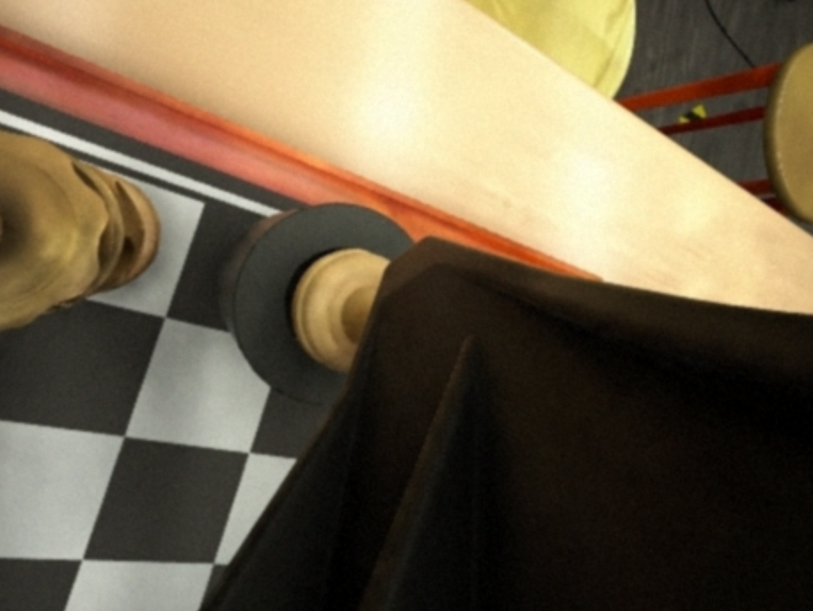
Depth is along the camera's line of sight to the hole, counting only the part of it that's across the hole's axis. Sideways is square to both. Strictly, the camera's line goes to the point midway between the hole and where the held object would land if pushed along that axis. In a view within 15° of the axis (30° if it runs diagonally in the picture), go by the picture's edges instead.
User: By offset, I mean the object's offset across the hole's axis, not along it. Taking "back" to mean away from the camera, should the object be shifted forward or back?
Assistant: back

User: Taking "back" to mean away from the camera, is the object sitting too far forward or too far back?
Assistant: too far forward

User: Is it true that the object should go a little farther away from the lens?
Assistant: Yes

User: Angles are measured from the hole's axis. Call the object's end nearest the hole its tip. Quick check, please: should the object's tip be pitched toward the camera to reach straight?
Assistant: No
